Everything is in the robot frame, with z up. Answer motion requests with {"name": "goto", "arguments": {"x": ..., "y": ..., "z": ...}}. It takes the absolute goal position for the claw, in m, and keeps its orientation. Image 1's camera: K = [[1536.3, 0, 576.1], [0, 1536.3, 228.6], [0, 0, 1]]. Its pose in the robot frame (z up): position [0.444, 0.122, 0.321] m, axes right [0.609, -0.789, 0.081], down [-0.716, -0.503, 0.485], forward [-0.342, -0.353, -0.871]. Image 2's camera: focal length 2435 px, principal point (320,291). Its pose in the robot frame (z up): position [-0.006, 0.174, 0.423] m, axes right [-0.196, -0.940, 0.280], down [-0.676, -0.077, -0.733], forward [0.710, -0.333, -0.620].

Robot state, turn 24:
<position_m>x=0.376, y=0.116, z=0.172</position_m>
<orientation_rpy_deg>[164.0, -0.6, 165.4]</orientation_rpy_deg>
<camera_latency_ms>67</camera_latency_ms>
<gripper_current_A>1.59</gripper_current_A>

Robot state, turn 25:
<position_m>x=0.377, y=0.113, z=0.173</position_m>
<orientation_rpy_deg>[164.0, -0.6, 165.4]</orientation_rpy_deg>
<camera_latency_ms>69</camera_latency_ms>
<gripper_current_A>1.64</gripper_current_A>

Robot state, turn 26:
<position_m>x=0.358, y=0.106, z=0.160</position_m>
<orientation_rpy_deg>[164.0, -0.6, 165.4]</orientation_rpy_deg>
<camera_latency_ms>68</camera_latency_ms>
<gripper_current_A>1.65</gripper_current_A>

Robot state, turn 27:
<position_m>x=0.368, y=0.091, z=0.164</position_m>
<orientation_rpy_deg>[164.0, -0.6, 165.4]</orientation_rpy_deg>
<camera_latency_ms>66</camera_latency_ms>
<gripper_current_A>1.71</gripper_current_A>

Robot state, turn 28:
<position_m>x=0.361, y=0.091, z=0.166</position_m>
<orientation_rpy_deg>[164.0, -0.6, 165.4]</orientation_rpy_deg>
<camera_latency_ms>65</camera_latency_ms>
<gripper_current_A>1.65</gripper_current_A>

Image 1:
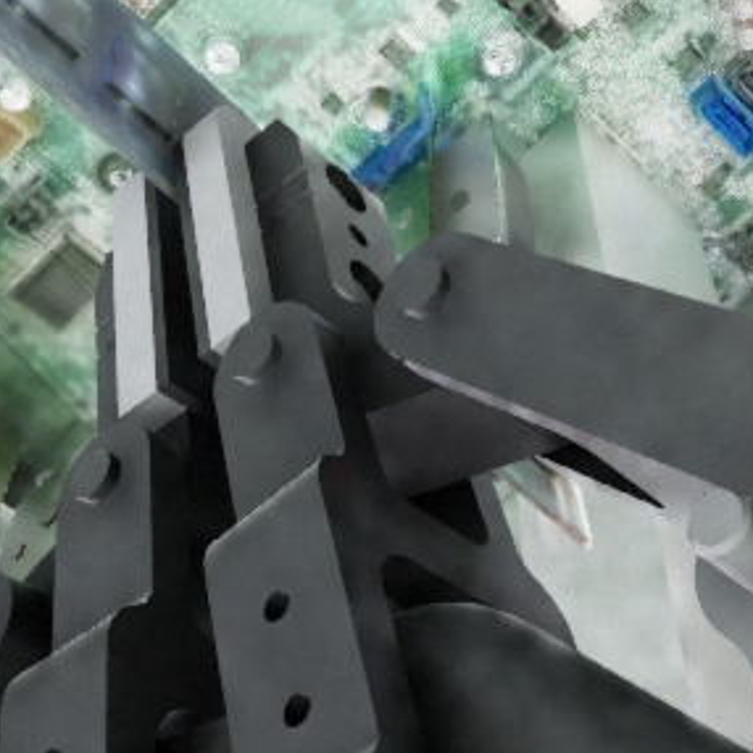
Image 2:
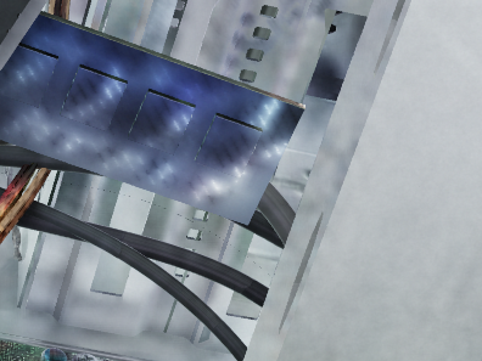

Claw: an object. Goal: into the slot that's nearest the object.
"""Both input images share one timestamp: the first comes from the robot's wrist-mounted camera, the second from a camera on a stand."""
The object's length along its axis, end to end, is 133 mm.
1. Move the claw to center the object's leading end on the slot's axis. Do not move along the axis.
{"name": "goto", "arguments": {"x": 0.349, "y": 0.093, "z": 0.151}}
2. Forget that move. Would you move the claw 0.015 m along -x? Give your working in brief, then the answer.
Now at x=0.361, y=0.091, z=0.166
Move by x=-0.015, y=0.000, z=0.000
x: 0.361 - 0.015 = 0.346
y: 0.091 + 0.000 = 0.091
z: 0.166 + 0.000 = 0.166
So: {"name": "goto", "arguments": {"x": 0.346, "y": 0.091, "z": 0.166}}
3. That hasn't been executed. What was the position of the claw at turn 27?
x=0.368, y=0.091, z=0.164
